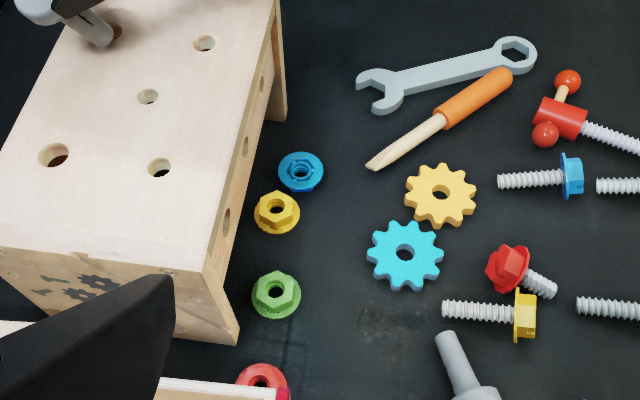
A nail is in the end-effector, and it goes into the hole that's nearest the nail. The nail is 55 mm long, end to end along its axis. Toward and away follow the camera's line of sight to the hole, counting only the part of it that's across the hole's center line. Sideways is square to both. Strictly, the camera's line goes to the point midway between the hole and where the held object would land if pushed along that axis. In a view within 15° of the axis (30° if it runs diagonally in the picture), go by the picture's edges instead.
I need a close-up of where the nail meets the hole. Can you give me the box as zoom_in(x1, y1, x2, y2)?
zoom_in(40, 10, 160, 130)
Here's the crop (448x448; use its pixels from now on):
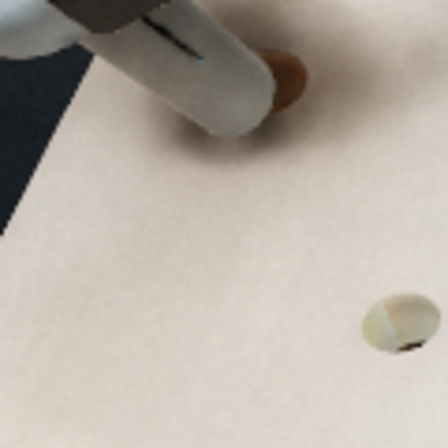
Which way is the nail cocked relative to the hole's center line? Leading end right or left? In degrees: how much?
21° right
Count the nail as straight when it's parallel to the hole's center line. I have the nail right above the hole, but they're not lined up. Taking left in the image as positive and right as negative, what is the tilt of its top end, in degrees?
21°
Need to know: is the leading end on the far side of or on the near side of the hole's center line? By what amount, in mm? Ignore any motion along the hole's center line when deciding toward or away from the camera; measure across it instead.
14.6 mm to the near side
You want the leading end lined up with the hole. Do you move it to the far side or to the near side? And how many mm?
14.6 mm to the far side
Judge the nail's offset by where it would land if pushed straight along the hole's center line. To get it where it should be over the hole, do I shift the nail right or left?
right
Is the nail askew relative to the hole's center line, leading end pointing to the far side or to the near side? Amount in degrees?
11° to the far side
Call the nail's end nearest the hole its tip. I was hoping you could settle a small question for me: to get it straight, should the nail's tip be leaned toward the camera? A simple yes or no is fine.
Yes
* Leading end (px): (236, 97)
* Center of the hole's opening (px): (259, 83)
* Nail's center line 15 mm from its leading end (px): (178, 52)
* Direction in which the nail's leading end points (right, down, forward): [0.25, 0.20, 0.95]
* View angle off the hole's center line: 50°
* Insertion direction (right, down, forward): [0.01, 0.52, 0.86]
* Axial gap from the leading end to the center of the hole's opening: 11.1 mm
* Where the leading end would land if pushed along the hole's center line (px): (258, 148)
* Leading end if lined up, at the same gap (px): (238, 31)
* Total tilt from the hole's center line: 24°
